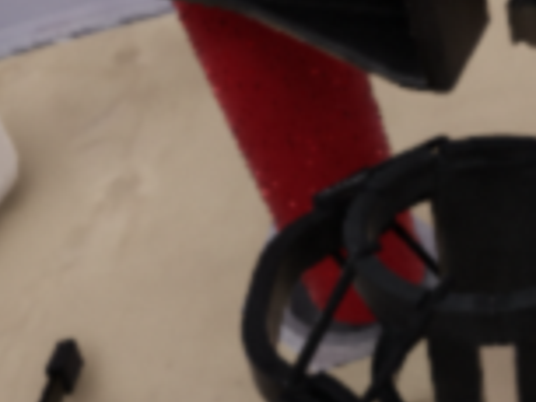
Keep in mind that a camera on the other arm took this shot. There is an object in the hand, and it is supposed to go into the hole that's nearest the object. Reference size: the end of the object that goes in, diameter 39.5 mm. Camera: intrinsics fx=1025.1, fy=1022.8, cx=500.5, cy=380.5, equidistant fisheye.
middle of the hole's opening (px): x=347, y=274
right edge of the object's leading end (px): x=423, y=257
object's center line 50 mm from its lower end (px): x=326, y=172
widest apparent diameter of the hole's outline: 137 px
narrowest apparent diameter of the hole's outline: 112 px
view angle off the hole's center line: 34.8°
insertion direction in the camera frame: [0.02, 0.46, 0.89]
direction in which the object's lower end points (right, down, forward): [0.12, 0.50, 0.86]
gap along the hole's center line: 3.3 mm
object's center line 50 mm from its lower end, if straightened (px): x=343, y=177
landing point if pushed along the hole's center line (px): x=368, y=281
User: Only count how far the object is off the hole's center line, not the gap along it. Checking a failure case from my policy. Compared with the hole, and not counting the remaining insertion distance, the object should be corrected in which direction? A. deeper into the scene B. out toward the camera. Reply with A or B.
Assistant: A
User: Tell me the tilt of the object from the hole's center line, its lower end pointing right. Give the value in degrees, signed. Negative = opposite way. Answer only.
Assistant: 4.9
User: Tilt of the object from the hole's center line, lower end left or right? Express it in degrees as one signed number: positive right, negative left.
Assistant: 4.9
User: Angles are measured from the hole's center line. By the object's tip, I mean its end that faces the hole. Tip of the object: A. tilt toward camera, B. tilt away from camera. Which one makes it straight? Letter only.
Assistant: B
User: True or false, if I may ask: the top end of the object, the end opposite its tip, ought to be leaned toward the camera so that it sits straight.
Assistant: True
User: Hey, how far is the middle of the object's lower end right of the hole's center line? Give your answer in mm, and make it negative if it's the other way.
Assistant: 6.1
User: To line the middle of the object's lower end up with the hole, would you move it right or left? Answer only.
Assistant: left
